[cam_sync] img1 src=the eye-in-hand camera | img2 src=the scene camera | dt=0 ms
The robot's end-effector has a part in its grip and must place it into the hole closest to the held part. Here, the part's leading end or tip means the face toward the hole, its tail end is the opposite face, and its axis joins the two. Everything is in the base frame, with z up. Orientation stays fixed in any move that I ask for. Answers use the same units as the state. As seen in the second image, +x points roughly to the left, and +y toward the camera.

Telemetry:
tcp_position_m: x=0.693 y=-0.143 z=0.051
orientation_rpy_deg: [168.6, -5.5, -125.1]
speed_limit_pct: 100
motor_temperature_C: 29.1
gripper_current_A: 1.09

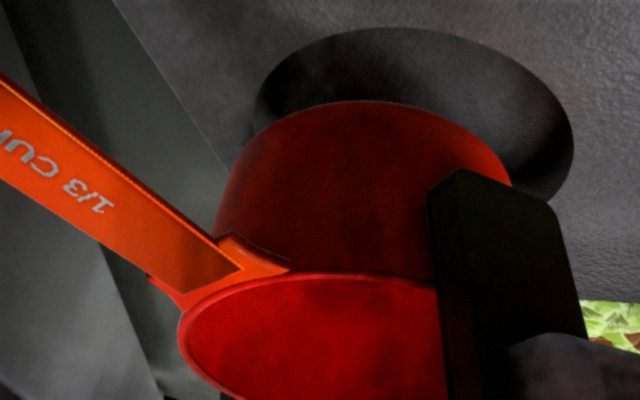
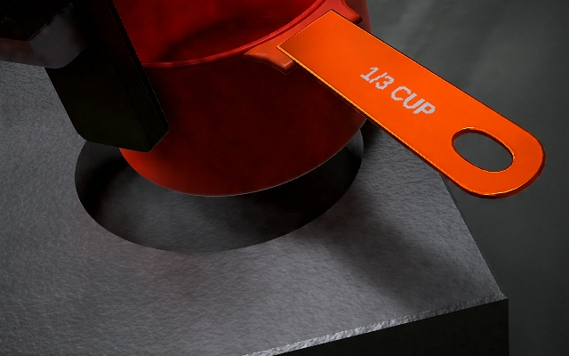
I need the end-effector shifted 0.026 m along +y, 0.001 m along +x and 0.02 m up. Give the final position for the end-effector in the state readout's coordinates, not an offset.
x=0.694 y=-0.117 z=0.071
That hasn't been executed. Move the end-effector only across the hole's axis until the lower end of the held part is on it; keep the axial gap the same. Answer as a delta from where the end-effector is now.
x=0.007 y=0.012 z=0.000
